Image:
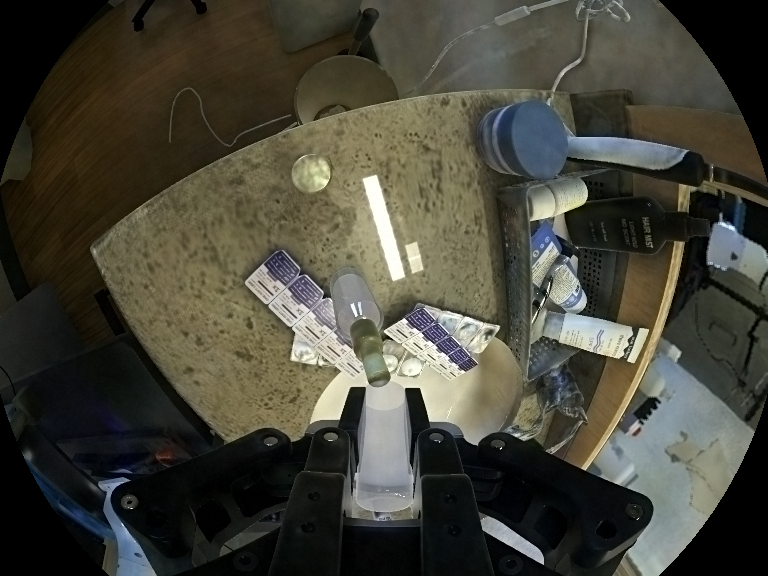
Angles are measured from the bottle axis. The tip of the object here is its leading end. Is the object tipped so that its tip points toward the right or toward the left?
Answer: Its tip points toward the right.
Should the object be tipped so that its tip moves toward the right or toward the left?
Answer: Its tip should move toward the left.
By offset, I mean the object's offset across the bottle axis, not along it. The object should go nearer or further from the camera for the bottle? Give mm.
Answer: Further, 2 mm.
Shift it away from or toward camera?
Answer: Away
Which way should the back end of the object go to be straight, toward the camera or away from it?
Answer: Away from the camera, by 3°.
